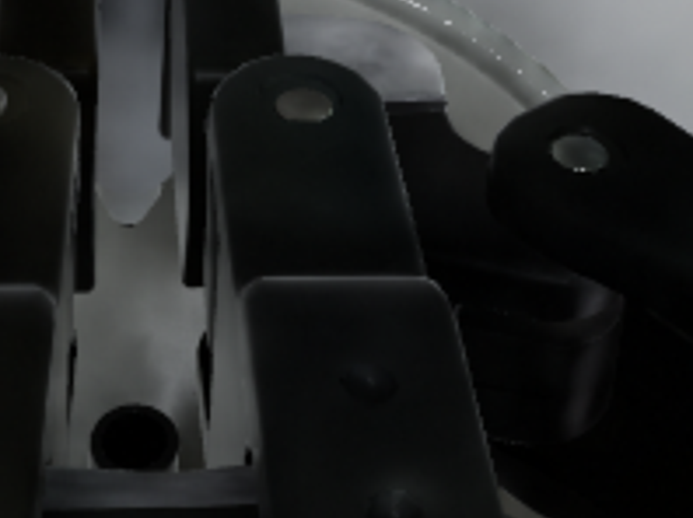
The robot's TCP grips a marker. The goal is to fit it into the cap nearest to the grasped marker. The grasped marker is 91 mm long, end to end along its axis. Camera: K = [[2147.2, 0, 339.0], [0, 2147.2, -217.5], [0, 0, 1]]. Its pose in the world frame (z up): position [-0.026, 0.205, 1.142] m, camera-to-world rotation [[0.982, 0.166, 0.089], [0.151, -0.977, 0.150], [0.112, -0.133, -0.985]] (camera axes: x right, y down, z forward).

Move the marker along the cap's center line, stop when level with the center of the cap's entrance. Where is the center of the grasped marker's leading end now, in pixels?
[121, 402]
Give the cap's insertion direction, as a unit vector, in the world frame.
[0.11, -0.69, -0.72]
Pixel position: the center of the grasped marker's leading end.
[127, 226]
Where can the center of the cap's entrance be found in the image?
[134, 440]
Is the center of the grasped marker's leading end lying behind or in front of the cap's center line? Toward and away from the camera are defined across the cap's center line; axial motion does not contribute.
Behind
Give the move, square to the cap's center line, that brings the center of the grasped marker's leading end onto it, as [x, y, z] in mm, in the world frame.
[2.0, -3.4, 3.5]
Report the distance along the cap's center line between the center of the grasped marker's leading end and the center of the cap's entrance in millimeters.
30.7 mm
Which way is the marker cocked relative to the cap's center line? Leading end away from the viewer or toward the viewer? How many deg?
Away, 12°
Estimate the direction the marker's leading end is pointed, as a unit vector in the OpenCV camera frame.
[-0.09, 0.64, 0.76]
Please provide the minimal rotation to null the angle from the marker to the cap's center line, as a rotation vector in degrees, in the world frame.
[-12, -2, 0]
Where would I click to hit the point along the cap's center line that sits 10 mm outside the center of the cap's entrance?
[136, 386]
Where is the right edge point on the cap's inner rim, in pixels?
[167, 440]
